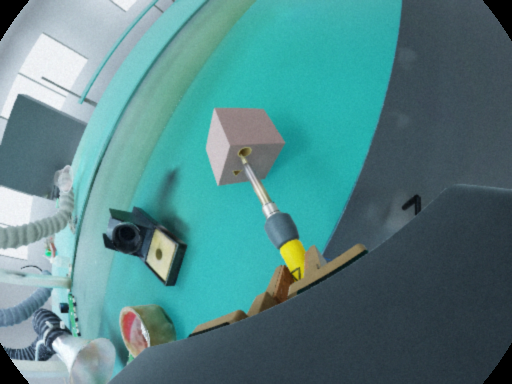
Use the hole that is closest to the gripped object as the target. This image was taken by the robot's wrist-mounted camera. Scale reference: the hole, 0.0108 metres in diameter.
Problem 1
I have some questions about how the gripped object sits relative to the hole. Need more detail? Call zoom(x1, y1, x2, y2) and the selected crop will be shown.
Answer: zoom(190, 100, 290, 200)
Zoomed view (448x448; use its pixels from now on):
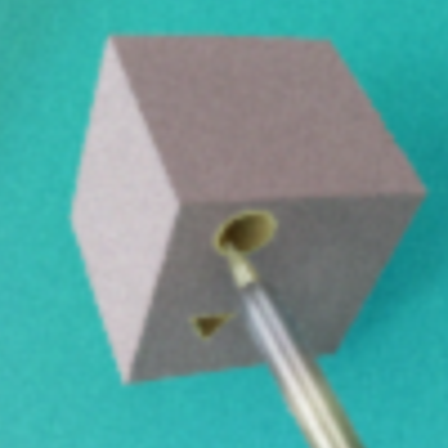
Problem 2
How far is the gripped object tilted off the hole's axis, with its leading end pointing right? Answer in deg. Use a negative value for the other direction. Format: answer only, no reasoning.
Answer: -3
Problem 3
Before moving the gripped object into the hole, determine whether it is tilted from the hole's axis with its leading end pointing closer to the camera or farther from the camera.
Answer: Farther
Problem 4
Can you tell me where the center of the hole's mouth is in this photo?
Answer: [245, 233]
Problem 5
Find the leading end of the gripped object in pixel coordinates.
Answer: [227, 242]
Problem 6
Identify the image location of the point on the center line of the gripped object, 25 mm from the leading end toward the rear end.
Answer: [275, 333]
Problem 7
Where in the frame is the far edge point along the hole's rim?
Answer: [251, 248]
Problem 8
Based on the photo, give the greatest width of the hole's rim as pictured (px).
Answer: 56
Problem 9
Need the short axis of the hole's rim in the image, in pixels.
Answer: 34
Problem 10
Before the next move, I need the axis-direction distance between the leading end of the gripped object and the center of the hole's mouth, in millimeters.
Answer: 1.1
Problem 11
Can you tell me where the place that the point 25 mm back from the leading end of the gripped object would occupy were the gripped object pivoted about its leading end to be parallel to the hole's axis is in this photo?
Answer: [273, 345]
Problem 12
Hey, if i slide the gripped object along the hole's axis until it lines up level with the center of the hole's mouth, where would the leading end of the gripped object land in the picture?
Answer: [225, 238]
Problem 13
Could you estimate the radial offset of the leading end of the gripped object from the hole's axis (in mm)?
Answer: 4.1
